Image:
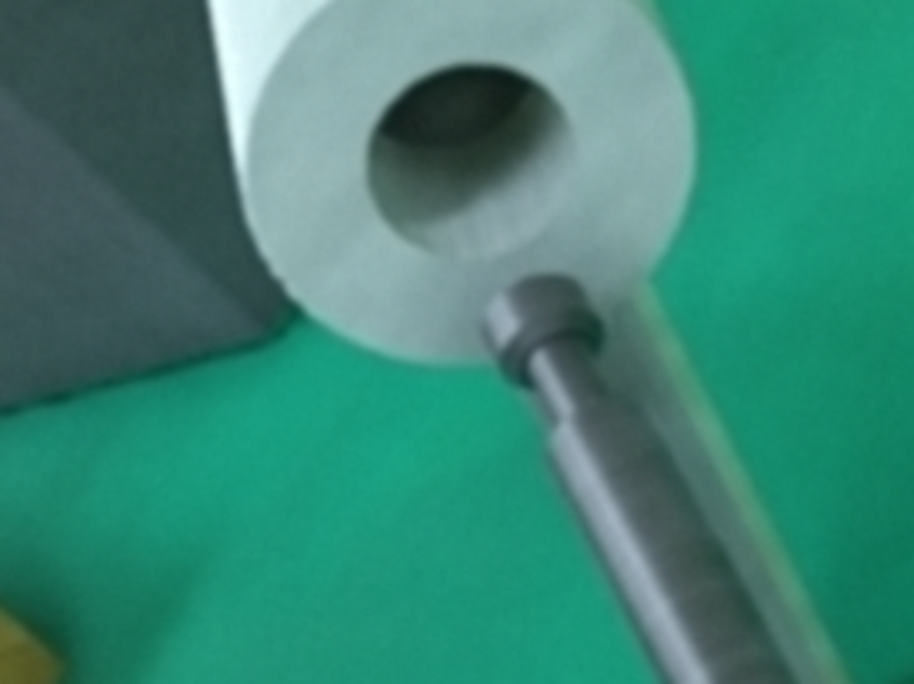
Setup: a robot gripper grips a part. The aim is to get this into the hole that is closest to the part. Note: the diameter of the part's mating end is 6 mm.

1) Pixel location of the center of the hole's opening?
[471, 162]

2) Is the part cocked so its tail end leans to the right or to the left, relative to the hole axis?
Right

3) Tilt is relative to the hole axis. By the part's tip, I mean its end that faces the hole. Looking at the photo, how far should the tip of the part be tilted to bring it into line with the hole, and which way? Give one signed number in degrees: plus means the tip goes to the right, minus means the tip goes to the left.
7.8°

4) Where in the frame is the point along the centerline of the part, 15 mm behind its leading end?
[635, 505]

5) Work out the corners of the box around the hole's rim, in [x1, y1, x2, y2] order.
[365, 62, 576, 258]

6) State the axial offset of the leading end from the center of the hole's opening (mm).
3.3

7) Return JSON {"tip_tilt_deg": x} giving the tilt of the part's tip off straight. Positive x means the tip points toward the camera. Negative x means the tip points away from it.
{"tip_tilt_deg": 22.1}

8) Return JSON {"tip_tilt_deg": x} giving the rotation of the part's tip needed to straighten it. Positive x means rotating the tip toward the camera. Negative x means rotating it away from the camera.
{"tip_tilt_deg": -22.1}

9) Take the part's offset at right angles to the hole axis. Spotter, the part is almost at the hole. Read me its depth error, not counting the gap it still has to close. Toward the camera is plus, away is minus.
-7.4 mm

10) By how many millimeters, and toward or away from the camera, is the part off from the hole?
7.4 mm away from the camera.

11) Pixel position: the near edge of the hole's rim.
[441, 67]

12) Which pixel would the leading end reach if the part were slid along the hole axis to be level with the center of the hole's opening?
[520, 278]

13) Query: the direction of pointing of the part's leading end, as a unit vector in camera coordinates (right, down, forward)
[-0.35, -0.70, 0.63]

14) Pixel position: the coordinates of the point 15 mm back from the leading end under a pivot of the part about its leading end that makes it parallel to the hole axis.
[571, 436]

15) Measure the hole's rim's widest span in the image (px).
214

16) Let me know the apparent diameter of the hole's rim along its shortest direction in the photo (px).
195

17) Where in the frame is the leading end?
[529, 305]

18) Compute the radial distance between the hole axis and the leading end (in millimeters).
7.4
